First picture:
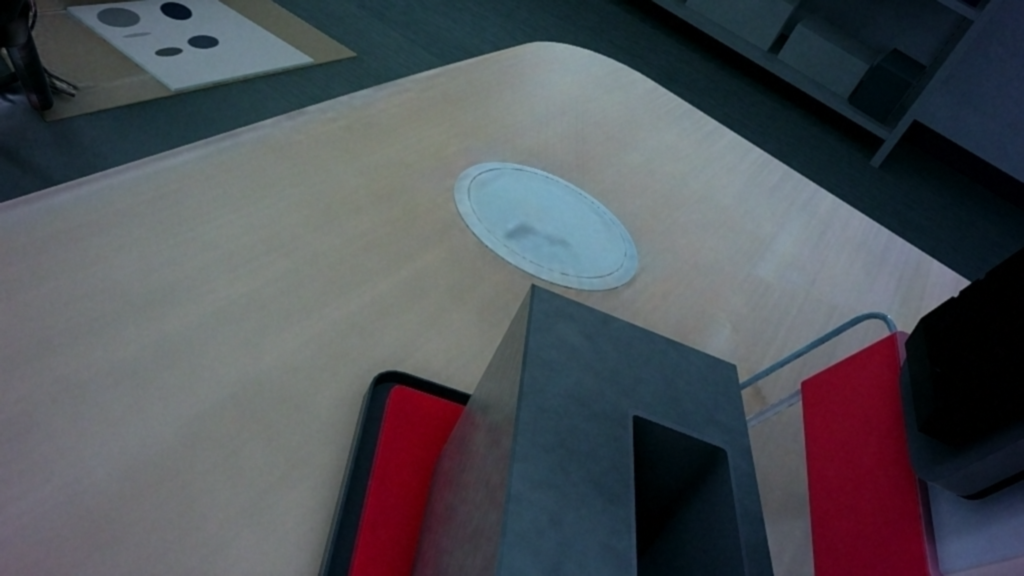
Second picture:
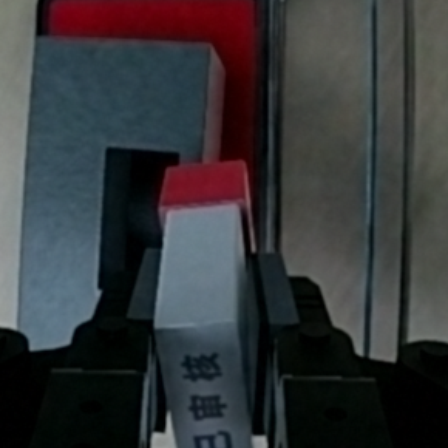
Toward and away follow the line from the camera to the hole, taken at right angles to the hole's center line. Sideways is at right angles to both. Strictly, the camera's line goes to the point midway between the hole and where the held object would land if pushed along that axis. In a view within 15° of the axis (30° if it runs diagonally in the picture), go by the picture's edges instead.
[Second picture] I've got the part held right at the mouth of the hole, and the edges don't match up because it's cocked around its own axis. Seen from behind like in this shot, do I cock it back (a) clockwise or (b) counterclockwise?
a
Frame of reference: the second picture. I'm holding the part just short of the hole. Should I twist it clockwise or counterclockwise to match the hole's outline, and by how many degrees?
Clockwise, 9 degrees.
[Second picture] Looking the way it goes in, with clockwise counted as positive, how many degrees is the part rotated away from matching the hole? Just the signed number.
-9
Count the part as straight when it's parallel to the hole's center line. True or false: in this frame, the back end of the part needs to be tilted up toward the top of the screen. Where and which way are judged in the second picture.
True
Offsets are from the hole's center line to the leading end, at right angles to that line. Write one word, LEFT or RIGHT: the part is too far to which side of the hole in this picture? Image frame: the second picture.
RIGHT
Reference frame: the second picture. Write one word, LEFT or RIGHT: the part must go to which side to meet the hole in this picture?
LEFT
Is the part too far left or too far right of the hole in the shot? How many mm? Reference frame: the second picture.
Right, 21.4 mm
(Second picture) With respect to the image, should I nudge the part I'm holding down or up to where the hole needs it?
up
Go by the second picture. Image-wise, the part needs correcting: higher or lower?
Higher
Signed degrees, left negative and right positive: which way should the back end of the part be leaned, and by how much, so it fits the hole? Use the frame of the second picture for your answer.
-3°
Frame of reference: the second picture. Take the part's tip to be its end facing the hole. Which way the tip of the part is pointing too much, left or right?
It points too much to the left.
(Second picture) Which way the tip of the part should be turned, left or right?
It should be turned to the right.
